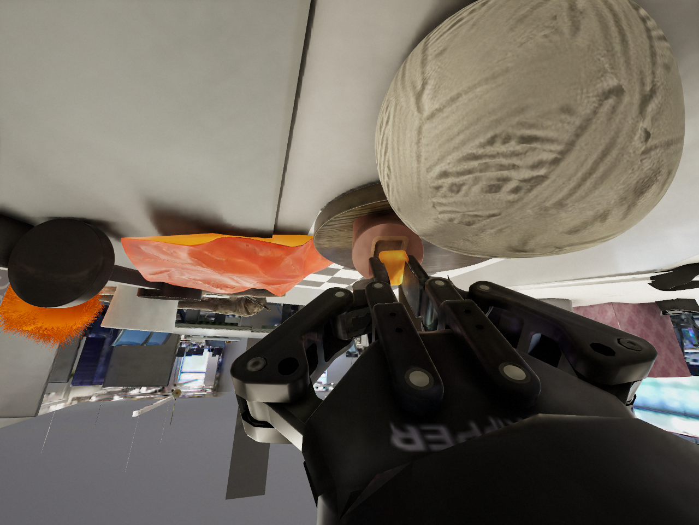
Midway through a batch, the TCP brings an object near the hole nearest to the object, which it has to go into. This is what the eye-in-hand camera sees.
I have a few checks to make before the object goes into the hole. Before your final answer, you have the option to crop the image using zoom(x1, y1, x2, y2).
zoom(330, 210, 430, 310)
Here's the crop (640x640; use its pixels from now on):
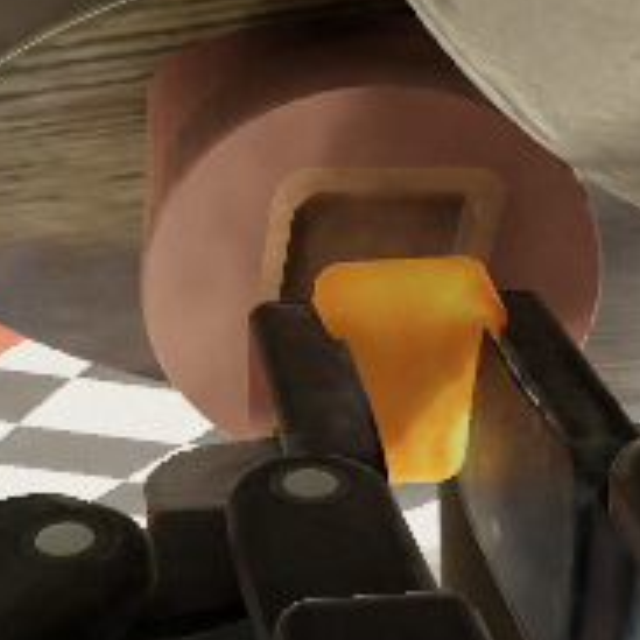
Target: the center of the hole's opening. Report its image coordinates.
(370, 292)
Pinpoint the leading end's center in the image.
(383, 336)
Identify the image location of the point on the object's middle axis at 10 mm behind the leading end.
(400, 400)
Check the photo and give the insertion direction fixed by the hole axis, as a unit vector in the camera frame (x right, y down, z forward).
[0.04, -0.54, 0.84]
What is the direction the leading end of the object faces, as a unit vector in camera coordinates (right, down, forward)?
[-0.04, -0.60, 0.80]
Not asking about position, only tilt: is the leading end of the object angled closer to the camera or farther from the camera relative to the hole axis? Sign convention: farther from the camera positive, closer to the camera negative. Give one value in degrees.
-5
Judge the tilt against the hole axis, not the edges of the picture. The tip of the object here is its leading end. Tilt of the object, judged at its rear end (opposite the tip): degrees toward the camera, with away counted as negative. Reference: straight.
-5°
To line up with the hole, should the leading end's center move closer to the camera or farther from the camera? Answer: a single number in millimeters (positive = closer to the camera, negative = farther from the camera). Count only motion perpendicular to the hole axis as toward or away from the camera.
0
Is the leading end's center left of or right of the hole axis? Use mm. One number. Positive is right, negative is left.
+1
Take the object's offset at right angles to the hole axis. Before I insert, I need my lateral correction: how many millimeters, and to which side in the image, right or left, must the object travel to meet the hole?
1 mm, left
